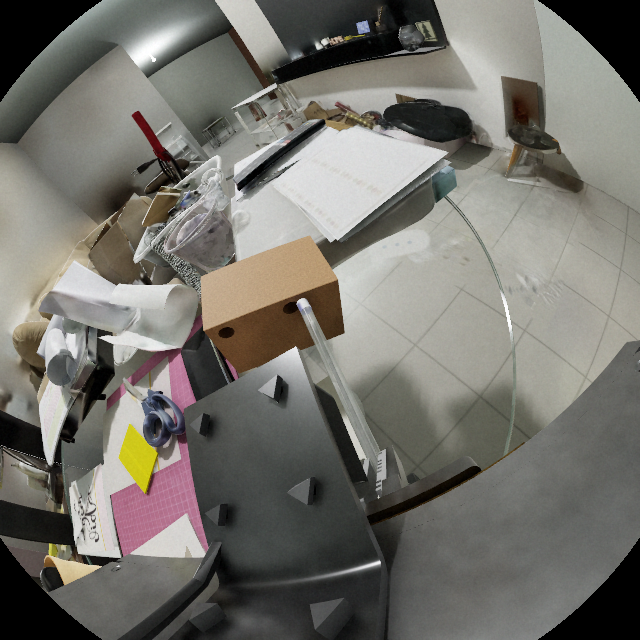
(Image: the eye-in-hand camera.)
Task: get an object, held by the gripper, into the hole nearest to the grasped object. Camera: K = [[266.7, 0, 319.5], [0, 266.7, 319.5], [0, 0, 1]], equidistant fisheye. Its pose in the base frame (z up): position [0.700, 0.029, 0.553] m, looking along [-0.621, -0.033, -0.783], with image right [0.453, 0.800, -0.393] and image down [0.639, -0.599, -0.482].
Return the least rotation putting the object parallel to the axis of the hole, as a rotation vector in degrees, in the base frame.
[0, 0, -1]
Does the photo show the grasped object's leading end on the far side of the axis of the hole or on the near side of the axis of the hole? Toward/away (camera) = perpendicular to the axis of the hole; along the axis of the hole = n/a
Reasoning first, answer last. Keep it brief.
Leading end at (301, 302), hole at (291, 307)
Gap along the axis ≈ 3.7 mm
Pushed straight in, it lands at (300, 298)
Its miss has a component of 4.9 px to the near side
Scale that way ≈ 0.97 px/mm
Offset = 4.9 / 0.97 = 5.1 mm
So: Near side
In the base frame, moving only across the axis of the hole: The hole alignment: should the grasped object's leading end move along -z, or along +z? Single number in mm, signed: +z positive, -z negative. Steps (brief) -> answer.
Move right ≈ -8.4 mm, along [0.13, 0.97, -0.22]
Move to the far side ≈ 5.0 mm, along [-0.03, -0.22, -0.97]
z: -8.4 × -0.22 + 5.0 × -0.97 = -3.0 mm
So: -3.0
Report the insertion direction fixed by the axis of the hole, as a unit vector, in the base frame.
[-0.99, 0.14, 0.00]
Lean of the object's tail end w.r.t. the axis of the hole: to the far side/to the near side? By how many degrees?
0°
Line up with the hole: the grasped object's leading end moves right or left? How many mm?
Left, 8.4 mm
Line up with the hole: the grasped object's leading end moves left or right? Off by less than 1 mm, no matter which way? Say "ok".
Left
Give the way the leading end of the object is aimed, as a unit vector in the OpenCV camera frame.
[-0.35, -0.71, 0.61]
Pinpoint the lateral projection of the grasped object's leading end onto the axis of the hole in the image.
(292, 311)
